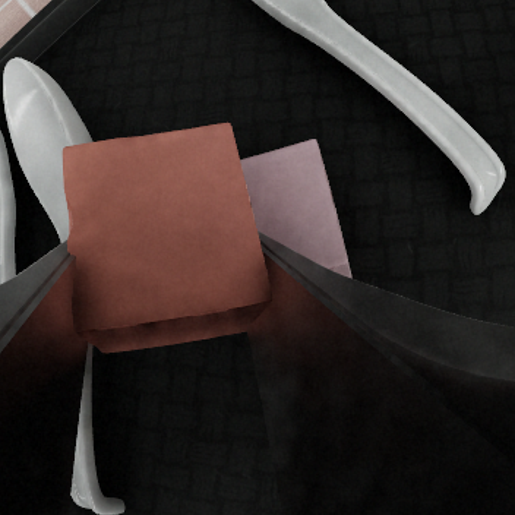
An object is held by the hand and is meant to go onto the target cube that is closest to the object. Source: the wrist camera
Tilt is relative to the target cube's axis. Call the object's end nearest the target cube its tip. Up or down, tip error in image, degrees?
Down 5°
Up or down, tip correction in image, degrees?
Up 5°
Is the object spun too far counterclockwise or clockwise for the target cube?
Counterclockwise
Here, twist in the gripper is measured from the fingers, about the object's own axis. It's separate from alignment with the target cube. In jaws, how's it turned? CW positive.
-7°
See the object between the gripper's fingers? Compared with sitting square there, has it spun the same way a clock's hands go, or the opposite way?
It has spun the opposite way to a clock's hands, by 7°.
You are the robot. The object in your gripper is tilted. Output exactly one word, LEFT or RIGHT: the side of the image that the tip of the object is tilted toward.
LEFT
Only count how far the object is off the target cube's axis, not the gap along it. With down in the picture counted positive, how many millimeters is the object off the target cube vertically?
12.5 mm
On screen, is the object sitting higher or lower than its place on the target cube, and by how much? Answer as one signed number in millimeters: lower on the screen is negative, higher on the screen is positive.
-12.5 mm
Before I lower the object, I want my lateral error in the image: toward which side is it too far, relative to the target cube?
The left.
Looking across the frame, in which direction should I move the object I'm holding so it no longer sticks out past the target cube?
To the right.
